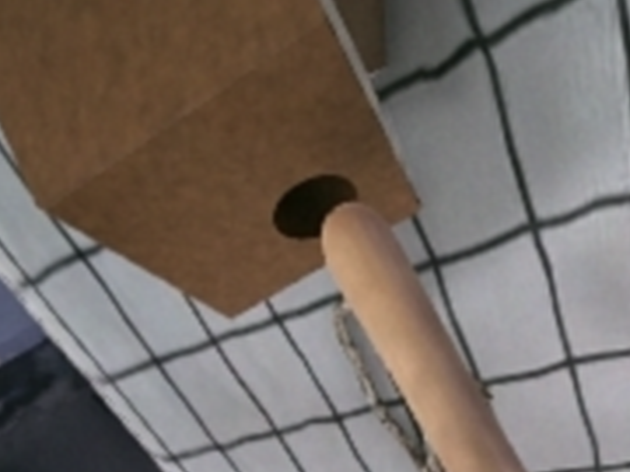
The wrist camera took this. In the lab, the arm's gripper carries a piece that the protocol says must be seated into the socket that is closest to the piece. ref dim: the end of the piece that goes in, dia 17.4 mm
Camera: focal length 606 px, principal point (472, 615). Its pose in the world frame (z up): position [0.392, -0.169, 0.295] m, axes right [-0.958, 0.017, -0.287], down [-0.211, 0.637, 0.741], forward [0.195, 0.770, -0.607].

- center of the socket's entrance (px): (316, 209)
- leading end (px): (346, 225)
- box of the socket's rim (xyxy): [273, 175, 357, 239]
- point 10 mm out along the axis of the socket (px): (332, 246)
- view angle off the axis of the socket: 58 degrees
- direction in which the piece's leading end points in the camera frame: [-0.47, -0.87, 0.12]

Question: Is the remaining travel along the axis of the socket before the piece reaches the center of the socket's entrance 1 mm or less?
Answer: no
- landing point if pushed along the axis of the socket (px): (320, 164)
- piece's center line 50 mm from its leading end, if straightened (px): (430, 423)
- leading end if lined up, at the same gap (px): (339, 264)

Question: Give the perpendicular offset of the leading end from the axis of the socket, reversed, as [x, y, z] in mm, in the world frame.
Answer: [7.2, 11.6, -6.7]

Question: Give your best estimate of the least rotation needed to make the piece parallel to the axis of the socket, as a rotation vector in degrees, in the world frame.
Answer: [-7, 1, -10]

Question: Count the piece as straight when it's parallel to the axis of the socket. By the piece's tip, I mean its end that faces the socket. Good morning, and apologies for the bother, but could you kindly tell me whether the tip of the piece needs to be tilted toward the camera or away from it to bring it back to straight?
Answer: Toward

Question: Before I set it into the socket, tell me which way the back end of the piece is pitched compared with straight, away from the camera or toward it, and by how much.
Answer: Toward the camera by 11°

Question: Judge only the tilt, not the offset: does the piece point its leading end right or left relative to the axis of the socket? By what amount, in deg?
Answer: left, 6 degrees

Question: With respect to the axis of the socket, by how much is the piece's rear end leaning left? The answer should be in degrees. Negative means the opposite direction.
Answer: -6

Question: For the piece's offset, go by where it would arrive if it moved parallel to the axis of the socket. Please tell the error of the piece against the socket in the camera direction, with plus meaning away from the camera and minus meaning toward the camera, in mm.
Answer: -14 mm

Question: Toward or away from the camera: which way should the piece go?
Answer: Away from the camera

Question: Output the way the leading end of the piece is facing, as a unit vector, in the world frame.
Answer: [0.66, -0.47, -0.58]
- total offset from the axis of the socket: 0.015 m
